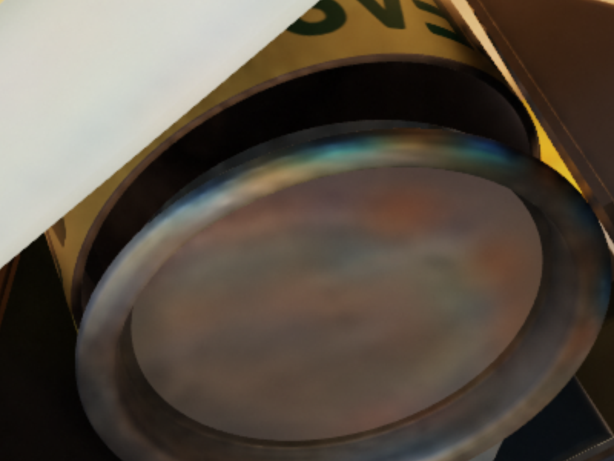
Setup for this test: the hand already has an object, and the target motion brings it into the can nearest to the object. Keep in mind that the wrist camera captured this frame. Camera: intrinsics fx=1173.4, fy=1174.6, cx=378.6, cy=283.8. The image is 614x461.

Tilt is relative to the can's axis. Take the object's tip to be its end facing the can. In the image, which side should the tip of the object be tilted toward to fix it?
Left
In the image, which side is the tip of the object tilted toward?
Right
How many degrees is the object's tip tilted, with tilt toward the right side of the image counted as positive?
7°
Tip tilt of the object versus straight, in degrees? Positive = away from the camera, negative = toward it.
+8°
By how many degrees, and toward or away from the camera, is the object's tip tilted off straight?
8 degrees, away from the camera.
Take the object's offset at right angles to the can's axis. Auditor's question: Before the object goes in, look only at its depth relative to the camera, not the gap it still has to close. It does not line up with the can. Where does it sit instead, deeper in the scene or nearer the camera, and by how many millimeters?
Deeper in the scene, 1.6 mm
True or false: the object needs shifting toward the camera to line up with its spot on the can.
True
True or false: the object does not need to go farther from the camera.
True
